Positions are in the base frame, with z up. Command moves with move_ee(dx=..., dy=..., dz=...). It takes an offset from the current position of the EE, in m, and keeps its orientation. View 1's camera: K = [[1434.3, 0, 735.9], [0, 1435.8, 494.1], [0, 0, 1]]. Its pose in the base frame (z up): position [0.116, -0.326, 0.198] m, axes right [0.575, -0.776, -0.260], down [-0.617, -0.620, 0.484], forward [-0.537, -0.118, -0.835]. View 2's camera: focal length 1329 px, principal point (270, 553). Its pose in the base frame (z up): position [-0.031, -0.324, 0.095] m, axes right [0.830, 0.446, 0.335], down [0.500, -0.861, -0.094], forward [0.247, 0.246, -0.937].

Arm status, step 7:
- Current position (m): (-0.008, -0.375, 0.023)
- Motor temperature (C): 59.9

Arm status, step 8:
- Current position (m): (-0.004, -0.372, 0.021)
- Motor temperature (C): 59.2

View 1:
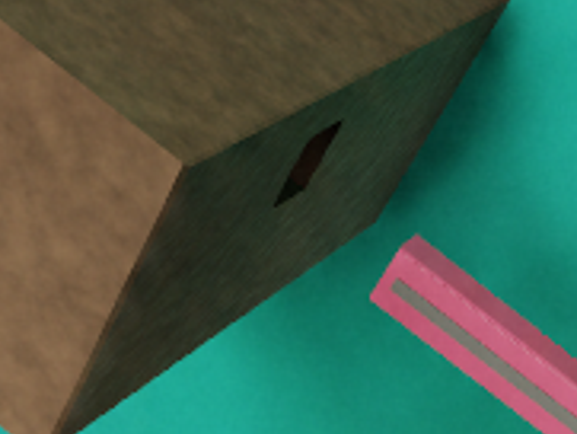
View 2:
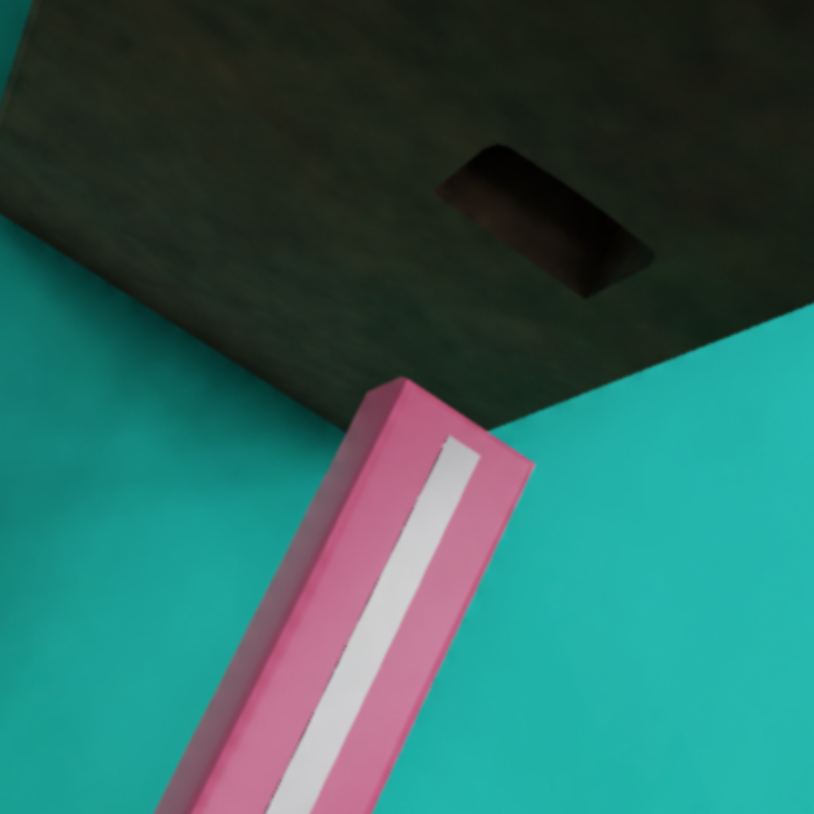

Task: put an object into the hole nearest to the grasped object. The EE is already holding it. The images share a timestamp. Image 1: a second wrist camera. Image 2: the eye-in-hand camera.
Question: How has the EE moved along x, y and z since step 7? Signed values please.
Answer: (0.004, 0.003, -0.002)

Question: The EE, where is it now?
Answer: (-0.004, -0.372, 0.021)

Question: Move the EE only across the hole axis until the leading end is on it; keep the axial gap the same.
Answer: move_ee(dx=0.001, dy=0.000, dz=-0.005)
